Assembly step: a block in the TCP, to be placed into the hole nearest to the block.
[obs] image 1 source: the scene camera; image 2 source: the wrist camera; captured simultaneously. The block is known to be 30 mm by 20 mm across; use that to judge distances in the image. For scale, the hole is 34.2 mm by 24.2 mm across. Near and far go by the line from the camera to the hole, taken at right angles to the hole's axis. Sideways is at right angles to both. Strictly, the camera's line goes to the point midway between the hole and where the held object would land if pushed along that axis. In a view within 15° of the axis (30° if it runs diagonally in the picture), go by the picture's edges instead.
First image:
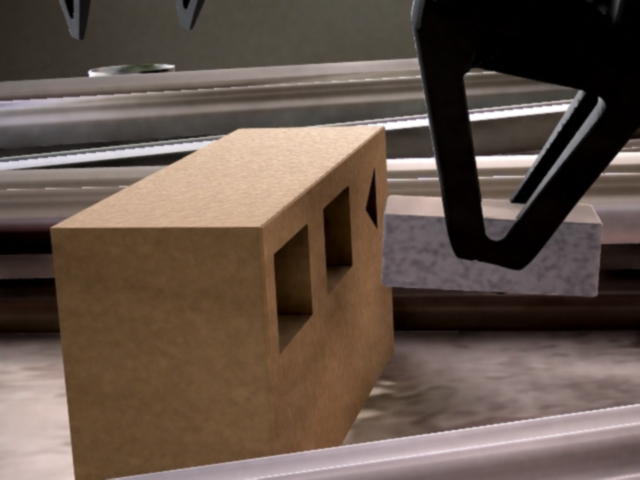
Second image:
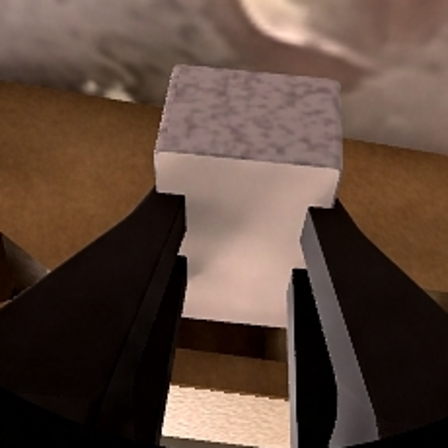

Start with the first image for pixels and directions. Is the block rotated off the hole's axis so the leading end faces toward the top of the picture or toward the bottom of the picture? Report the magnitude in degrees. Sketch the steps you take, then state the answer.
Leading end at [384, 239]
50 mm back along its center line: [565, 247]
If it were straight, that would be at [566, 238]
The difference has a component of 8.8 px toward the bottom of the picture
At about 3.65 px/mm, that's 8.8 / 3.65 = 2.4 mm
Its tail end leans asin(2.4 / 50) = 3° that way, so its leading end points toward the top of the picture
Final answer: 3 degrees up
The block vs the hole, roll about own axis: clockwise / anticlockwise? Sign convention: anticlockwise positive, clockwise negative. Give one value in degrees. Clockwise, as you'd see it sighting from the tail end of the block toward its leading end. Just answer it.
-1
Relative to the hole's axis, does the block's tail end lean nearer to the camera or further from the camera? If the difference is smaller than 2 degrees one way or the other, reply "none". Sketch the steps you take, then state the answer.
If it were straight, the block would be seen about 80° from end-on
It's seen about 88° from end-on
Its tail end leans 88 - 80 = 8° further from the camera, so its leading end points nearer to the camera
Final answer: further
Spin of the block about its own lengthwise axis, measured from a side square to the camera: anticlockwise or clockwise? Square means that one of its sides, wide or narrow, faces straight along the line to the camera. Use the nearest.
anticlockwise
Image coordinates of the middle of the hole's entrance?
[338, 238]
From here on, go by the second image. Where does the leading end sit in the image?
[235, 282]
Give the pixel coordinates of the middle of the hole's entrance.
[226, 304]
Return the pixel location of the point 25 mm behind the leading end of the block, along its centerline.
[241, 222]
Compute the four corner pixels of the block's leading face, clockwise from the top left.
[177, 239], [300, 251], [299, 330], [164, 316]
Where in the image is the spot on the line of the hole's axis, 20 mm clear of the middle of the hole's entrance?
[240, 271]
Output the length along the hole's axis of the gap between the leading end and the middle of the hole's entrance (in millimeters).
13.2
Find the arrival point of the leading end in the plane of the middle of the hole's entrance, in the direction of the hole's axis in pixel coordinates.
[226, 303]
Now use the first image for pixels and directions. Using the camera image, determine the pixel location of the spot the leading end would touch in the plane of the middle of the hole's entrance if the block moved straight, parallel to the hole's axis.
[338, 239]
